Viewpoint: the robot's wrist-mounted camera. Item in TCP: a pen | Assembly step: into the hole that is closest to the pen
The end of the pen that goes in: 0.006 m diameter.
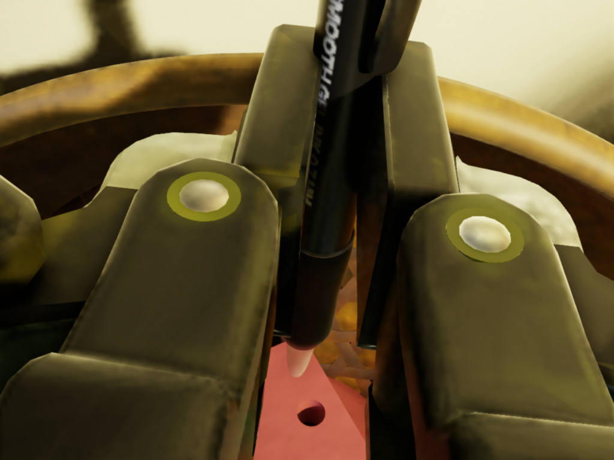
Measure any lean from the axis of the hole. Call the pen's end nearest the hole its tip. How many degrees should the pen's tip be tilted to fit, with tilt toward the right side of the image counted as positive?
1.9°
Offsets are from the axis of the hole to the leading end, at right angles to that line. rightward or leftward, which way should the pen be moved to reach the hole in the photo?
rightward
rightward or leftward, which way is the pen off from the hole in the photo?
leftward
